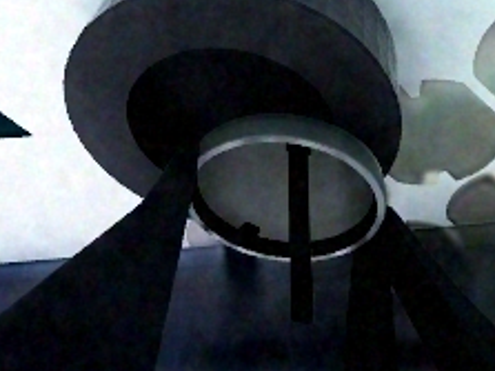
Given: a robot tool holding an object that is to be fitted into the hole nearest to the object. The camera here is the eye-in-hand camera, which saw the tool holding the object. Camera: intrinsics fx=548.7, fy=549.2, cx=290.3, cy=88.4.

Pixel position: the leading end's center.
(286, 176)

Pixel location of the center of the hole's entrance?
(230, 132)

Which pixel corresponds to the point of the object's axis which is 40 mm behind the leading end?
(265, 339)

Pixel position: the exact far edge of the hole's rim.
(222, 195)

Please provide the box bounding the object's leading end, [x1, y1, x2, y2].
[194, 109, 380, 230]

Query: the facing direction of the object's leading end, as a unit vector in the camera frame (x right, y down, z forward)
[0.10, -0.66, 0.74]

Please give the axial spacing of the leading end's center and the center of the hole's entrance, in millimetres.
2.7 mm

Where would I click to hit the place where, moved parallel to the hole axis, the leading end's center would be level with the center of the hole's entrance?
(287, 168)

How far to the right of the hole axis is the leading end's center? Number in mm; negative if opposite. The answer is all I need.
15.2

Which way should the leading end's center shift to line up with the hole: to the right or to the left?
left

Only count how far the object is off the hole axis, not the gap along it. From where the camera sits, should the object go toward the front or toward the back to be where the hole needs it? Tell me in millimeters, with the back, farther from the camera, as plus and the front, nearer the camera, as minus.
-9.1 mm

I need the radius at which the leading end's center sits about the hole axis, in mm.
17.8 mm
